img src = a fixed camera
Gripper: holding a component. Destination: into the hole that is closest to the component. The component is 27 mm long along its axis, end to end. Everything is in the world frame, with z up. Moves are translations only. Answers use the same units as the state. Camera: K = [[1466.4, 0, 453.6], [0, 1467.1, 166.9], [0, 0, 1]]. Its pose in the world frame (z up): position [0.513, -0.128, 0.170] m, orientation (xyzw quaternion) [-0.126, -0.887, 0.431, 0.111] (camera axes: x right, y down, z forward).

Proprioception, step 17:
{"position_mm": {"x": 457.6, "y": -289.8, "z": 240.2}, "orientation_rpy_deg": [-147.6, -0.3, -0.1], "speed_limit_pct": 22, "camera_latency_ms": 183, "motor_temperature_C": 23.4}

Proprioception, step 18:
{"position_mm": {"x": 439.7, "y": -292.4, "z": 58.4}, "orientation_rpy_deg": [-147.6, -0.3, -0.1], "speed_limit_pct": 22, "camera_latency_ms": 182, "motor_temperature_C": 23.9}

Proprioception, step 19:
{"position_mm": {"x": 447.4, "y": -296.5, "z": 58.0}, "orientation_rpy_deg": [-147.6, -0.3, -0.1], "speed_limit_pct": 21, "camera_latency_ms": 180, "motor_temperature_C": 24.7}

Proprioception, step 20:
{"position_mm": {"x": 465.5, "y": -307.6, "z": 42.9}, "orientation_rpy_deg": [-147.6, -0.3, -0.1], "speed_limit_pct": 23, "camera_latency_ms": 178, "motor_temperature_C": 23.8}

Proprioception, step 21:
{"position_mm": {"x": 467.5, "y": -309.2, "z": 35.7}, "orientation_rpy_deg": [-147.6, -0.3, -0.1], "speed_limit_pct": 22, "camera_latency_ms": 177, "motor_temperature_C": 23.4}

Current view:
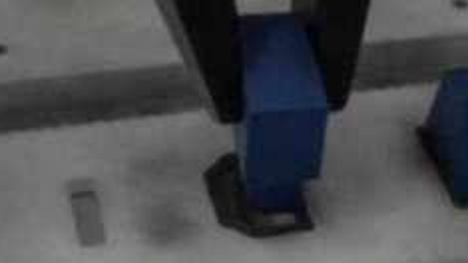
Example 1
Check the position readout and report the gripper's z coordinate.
35.7 mm
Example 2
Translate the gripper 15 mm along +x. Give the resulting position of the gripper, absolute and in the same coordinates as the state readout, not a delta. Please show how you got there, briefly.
Now at {"x": 467.5, "y": -309.2, "z": 35.7}
Move by {"x": 15.0, "y": 0.0, "z": 0.0}
x: 467.5 + 15.0 = 482.5
y: -309.2 + 0.0 = -309.2
z: 35.7 + 0.0 = 35.7
Answer: {"x": 482.5, "y": -309.2, "z": 35.7}
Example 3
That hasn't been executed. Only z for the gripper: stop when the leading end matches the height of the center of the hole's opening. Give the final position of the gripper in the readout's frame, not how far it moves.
{"x": 467.5, "y": -309.2, "z": 32.2}
